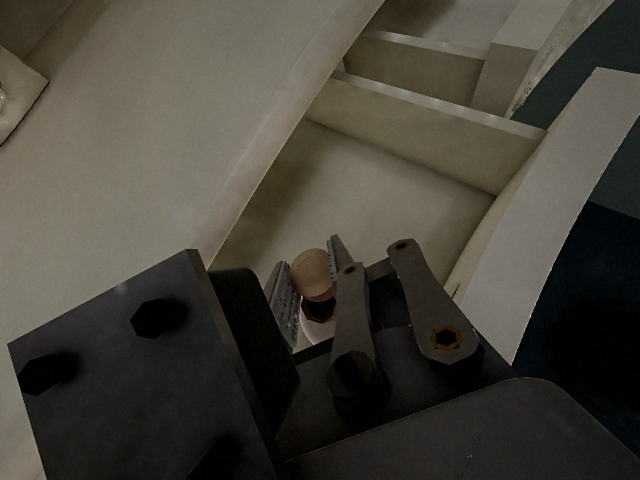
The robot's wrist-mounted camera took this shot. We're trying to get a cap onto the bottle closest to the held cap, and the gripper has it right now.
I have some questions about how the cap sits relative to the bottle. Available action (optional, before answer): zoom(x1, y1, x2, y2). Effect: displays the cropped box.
zoom(260, 220, 380, 340)
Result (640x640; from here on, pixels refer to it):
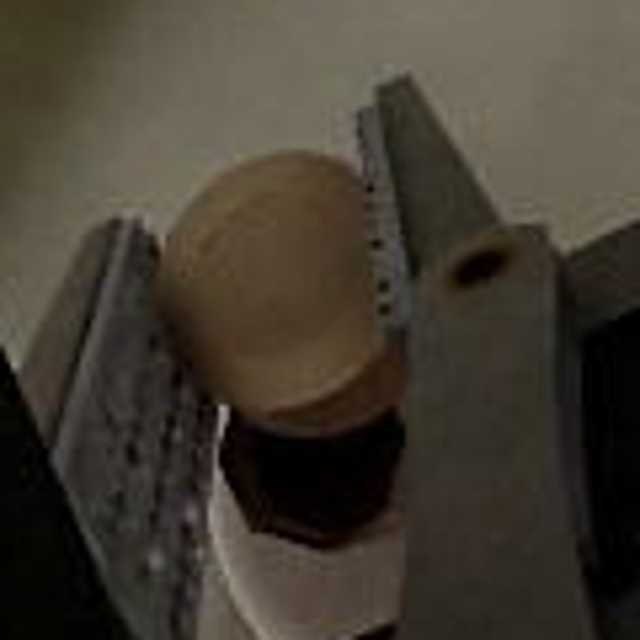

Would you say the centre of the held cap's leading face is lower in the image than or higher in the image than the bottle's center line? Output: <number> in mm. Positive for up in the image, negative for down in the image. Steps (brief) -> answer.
Leading end at x=320, y=311, bottle at x=309, y=446
Gap along the axis ≈ 7.7 mm
Pushed straight on, it lands at x=338, y=321
Its miss has a component of 128.2 px up in the image
Scale that way ≈ 8.48 px/mm
Offset = 128.2 / 8.48 = 15.1 mm
So: 15.1

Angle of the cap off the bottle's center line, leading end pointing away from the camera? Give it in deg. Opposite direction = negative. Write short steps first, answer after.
Leading end at x=320, y=311
10 mm back along its center line: x=289, y=285
If it were straight, that would be at x=293, y=298
The difference has a component of 7.4 px away from the camera
At about 8.56 px/mm, that's 7.4 / 8.56 = 0.9 mm
Its rear end leans asin(0.9 / 10) = 5° that way, so its leading end points toward the camera
So: -5
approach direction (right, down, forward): [0.29, 0.29, 0.91]
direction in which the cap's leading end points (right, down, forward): [0.33, 0.41, 0.85]
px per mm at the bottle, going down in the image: 8.7
